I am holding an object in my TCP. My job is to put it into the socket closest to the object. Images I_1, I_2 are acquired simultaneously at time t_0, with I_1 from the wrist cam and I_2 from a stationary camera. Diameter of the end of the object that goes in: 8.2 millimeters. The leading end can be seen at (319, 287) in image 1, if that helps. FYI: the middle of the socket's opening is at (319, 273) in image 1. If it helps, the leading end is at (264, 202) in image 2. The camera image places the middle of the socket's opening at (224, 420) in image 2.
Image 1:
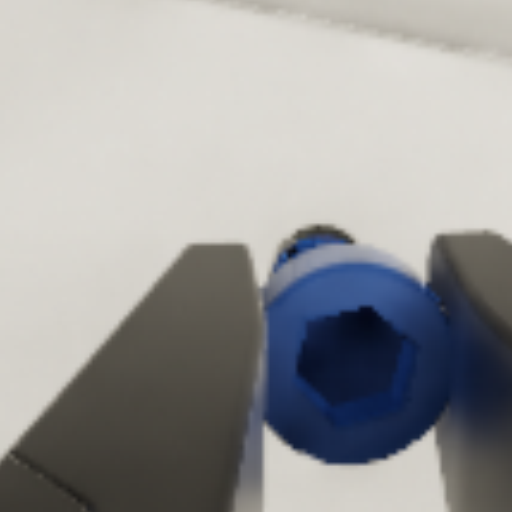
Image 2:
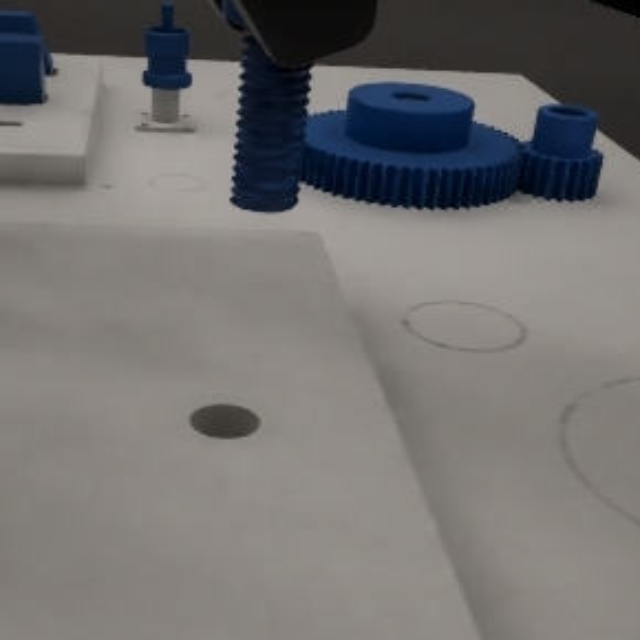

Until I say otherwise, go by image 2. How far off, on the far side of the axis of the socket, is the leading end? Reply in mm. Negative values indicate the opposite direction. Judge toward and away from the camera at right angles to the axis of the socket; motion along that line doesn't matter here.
2.9

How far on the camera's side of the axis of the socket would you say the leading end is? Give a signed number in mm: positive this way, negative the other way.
-2.9

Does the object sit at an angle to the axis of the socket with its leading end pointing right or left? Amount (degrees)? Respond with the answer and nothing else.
left, 2°

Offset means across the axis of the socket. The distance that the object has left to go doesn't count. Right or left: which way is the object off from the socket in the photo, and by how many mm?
Right, 3.4 mm
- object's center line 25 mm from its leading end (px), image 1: (348, 352)
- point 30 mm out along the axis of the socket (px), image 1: (343, 344)
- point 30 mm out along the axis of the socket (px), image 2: (235, 193)
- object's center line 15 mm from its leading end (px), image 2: (275, 72)
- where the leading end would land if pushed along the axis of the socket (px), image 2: (251, 411)
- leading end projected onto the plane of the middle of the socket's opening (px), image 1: (301, 230)

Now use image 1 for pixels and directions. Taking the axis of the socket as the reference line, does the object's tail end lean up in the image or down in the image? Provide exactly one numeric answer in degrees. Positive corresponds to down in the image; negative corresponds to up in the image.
-1
